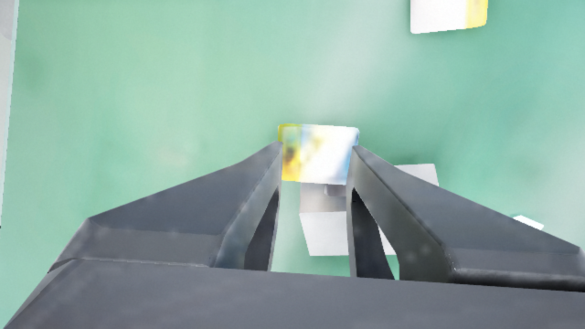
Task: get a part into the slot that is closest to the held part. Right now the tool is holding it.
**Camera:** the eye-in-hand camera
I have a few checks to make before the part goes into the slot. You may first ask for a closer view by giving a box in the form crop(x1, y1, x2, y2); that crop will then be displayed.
crop(160, 20, 430, 290)
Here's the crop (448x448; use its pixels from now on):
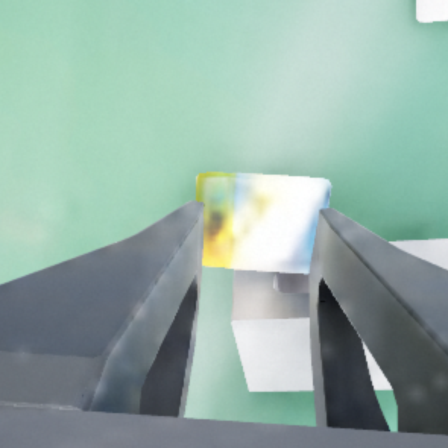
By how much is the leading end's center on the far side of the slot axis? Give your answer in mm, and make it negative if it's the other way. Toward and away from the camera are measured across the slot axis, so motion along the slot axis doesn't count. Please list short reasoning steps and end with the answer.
Leading end at (255, 267), slot at (338, 279)
Gap along the axis ≈ 4.2 mm
Pushed straight in, it lands at (257, 279)
Its miss has a component of 7.4 px further from the camera
Scale that way ≈ 4.17 px/mm
Offset = 7.4 / 4.17 = 1.8 mm
Final answer: 1.8
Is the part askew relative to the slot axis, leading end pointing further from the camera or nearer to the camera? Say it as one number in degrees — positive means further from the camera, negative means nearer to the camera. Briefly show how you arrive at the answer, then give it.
Leading end at (255, 267)
20 mm back along its center line: (262, 185)
If it were straight, that would be at (243, 201)
The difference has a component of 16.5 px further from the camera
At about 4.29 px/mm, that's 16.5 / 4.29 = 3.8 mm
Its back end leans asin(3.8 / 20) = 11° that way, so its leading end points nearer to the camera
Final answer: -11
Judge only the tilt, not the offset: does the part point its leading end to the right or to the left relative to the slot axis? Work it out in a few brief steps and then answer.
Leading end at (255, 267)
20 mm back along its center line: (262, 185)
If it were straight, that would be at (243, 201)
The difference has a component of 20.4 px to the right
At about 5.73 px/mm, that's 20.4 / 5.73 = 3.6 mm
Its back end leans asin(3.6 / 20) = 10° that way, so its leading end points to the left
Final answer: left
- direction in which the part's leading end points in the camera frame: [-0.03, 0.75, 0.66]
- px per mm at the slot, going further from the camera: 4.2
